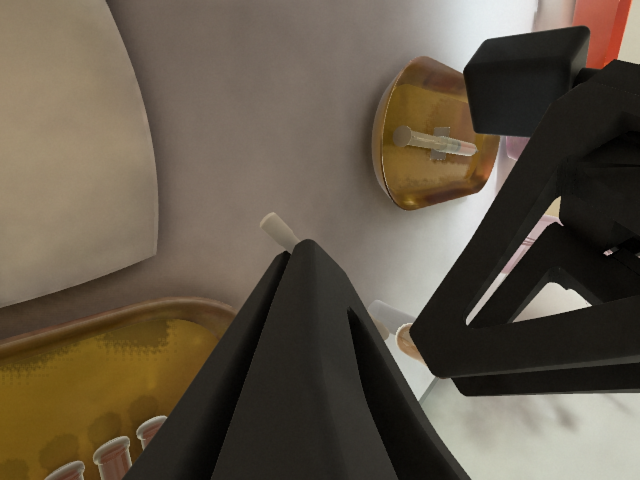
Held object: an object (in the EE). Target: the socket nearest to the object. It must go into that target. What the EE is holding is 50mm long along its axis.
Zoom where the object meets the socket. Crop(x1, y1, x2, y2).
crop(330, 270, 430, 370)
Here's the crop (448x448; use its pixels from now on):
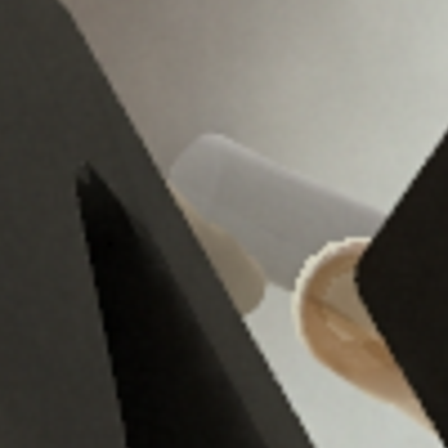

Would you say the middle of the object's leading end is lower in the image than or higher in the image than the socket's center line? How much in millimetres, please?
lower, 0.8 mm

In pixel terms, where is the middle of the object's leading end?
[236, 288]

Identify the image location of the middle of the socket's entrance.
[359, 306]

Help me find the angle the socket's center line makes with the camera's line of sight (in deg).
24°

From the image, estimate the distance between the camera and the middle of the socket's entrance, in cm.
9.5 cm

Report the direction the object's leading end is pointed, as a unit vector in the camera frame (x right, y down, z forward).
[0.54, 0.60, 0.59]

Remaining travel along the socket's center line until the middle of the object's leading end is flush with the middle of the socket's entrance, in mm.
10.0 mm

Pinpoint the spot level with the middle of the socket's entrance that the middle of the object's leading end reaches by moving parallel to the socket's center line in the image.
[297, 329]
